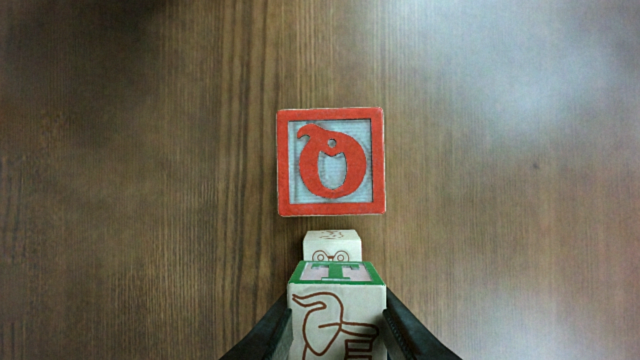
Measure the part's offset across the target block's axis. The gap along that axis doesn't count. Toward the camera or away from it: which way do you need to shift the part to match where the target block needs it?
Toward
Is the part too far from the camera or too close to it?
Too far from the camera, by 2.8 mm.
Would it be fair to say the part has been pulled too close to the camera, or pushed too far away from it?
pushed
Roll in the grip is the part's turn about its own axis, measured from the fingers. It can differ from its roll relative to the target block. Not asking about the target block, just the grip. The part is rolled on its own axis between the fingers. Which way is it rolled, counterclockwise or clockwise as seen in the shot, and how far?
Clockwise, 2°
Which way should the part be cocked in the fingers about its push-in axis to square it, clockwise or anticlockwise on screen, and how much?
anticlockwise, 2°
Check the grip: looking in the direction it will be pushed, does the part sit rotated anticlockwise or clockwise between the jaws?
It sits rotated clockwise between the jaws.
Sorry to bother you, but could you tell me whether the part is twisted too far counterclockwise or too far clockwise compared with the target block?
Clockwise
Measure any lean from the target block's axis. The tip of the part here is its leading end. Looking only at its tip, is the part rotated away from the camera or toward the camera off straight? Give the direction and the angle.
Away from the camera, 4°
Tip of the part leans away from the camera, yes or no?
Yes
